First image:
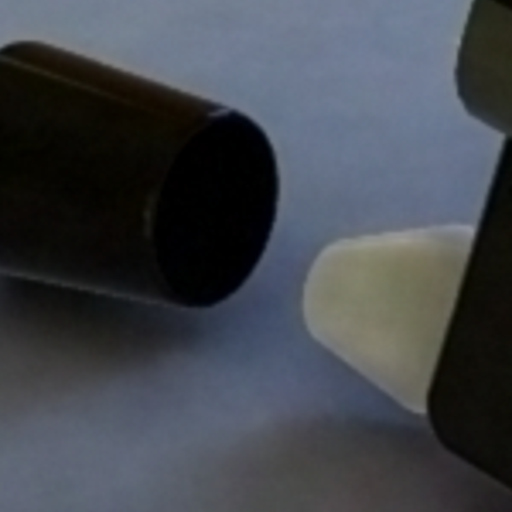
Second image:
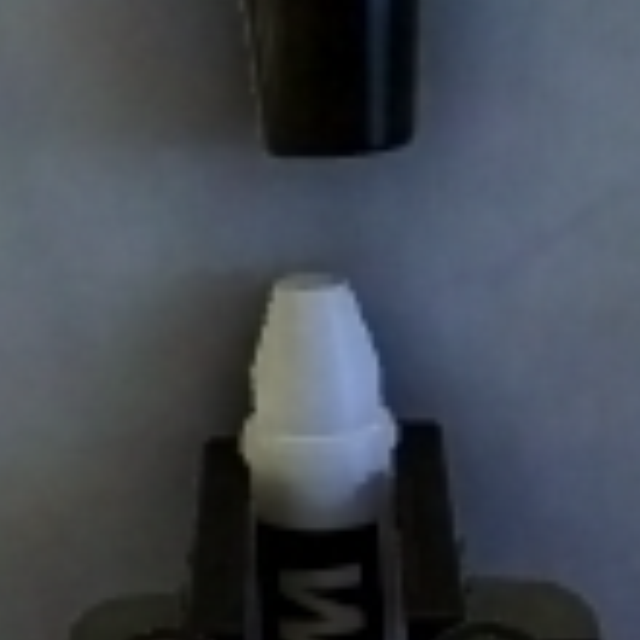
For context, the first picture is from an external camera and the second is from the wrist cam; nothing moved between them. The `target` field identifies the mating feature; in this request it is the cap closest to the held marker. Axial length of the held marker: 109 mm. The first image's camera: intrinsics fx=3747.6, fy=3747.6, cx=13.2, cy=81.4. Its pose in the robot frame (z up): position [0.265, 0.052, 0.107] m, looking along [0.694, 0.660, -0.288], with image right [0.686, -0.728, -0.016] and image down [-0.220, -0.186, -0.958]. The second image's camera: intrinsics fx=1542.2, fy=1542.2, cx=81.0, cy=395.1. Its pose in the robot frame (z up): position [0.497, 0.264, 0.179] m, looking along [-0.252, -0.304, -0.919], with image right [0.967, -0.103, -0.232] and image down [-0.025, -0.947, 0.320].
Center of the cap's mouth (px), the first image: (215, 211)
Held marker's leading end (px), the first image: (336, 291)
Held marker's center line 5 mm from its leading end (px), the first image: (387, 304)
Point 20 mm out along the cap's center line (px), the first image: (414, 266)
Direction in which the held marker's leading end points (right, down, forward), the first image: [-0.72, -0.17, 0.67]
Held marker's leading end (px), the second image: (311, 281)
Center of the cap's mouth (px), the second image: (339, 144)
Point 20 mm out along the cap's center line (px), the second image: (348, 322)
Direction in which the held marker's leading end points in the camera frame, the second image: [-0.09, -0.95, -0.29]
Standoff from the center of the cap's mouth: 15.7 mm
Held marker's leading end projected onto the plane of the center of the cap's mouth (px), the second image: (302, 144)
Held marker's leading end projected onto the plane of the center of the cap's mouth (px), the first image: (181, 246)
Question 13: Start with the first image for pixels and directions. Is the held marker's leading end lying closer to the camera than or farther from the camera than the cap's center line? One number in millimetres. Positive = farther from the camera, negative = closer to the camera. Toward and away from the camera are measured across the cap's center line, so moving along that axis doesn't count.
-2.9
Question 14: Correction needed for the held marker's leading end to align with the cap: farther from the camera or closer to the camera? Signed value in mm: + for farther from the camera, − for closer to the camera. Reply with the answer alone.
2.9
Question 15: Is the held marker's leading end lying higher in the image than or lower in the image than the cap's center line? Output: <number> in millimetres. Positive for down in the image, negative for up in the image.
3.5
